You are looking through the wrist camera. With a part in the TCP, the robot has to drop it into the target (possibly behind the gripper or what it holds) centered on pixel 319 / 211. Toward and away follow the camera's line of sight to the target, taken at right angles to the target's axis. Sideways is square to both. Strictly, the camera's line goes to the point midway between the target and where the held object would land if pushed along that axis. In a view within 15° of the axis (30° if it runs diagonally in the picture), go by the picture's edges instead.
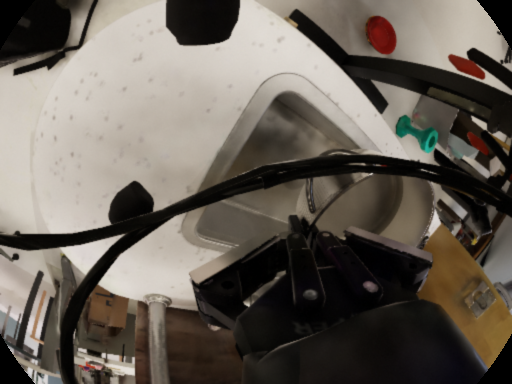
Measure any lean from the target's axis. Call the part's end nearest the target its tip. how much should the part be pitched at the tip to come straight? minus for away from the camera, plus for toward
+12°
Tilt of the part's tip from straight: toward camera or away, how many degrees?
Away, 12°
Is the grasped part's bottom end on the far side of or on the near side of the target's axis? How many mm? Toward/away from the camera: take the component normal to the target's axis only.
0 mm
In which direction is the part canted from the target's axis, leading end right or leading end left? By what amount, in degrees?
5° right
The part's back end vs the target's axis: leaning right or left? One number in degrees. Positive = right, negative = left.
-5
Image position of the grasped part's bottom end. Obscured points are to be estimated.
(349, 200)
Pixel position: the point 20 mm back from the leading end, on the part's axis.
(357, 211)
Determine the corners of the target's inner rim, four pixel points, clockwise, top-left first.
(283, 84), (399, 191), (329, 265), (190, 236)
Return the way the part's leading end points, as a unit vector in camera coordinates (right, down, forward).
[-0.02, -0.50, 0.87]
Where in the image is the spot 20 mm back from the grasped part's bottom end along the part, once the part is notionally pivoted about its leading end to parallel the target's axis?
(360, 212)
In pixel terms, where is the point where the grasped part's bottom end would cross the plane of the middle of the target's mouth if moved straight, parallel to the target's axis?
(342, 192)
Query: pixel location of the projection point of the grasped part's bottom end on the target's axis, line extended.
(325, 220)
